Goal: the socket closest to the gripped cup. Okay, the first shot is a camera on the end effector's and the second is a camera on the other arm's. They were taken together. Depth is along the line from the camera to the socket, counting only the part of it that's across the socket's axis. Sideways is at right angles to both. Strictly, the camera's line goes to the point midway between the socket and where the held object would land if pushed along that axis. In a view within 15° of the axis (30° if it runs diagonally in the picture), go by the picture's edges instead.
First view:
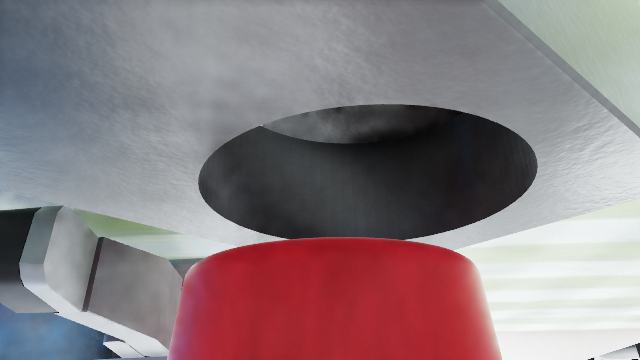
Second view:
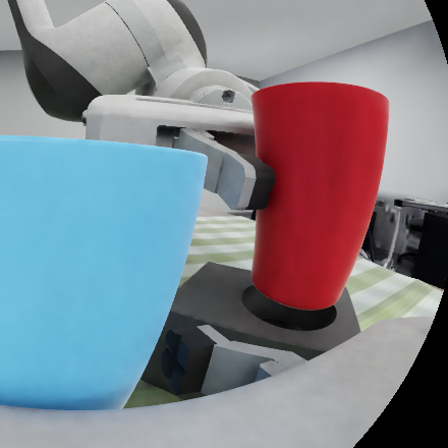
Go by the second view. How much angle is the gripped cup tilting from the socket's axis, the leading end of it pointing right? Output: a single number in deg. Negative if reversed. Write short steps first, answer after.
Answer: Leading end at [295, 286]
50 mm back along its center line: [318, 175]
If it were straight, that would be at [314, 175]
The difference has a component of 3.9 px right
At about 2.05 px/mm, that's 3.9 / 2.05 = 1.9 mm
Its rear end leans asin(1.9 / 50) = 2° that way, so its leading end points left
So: -2
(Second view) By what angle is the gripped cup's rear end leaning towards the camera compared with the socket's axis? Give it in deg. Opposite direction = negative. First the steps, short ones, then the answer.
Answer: If it were straight, the gripped cup would be seen about 70° from end-on
It's seen about 68° from end-on
Its rear end leans 70 - 68 = 2° closer to the camera, so its leading end points farther from the camera
So: 2
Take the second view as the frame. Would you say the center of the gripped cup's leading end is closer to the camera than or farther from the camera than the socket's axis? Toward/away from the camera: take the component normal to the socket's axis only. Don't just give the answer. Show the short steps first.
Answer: The second view: leading end at [295, 286], socket at [289, 302]
The first view: leading end at [331, 272], socket at [364, 192]
Let g be the gap along the axis, d the offset away from the second view's camera, and s the offset to the right in the second view
s ≈ 0.2 mm
In the second view it looks 7.8 mm out along the axis: 0.92 g + 0.39 d = 7.8
In the first view it looks -6.3 mm across the axis (right is positive): 0.8 d + 0.6 s = -6.3
Solving: g = 11.9 mm, d = -8.0 mm
So: closer
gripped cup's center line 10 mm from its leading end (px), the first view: [332, 334]
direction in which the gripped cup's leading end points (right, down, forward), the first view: [-0.02, -0.93, 0.37]
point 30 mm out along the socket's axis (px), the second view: [304, 244]
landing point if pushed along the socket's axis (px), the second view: [288, 309]
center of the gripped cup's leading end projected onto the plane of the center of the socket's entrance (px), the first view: [329, 205]
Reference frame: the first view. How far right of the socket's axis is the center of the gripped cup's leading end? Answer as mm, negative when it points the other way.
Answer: -6.1
